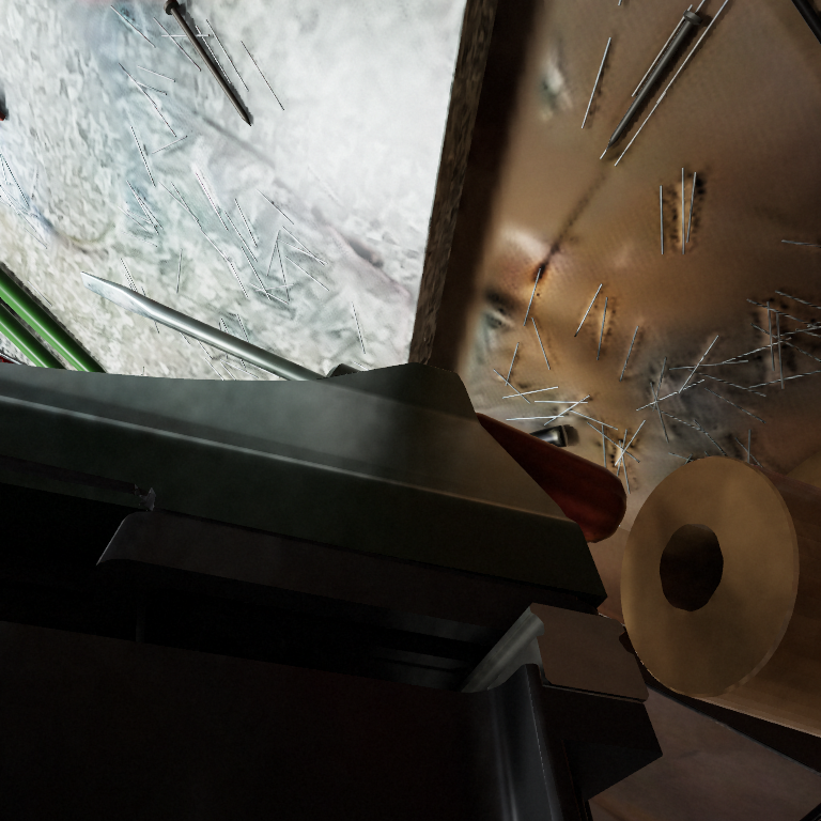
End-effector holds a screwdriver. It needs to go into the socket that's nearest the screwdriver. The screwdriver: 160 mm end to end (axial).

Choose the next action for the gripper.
Swing the screwdriver's tail end 6° toward the bottom of the picture and 8° toward the viewer, pivoting on its leading end. Shift the screwdriver 0.6 cm toward the bottom of the picture and 0.6 cm toward the viewer. Then push it straight in.
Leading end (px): (617, 516)
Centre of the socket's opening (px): (688, 565)
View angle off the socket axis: 53°
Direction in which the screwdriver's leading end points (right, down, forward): [0.91, 0.40, -0.08]
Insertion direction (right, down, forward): [0.94, 0.32, 0.08]
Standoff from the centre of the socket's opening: 1.8 cm
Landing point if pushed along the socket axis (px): (678, 537)
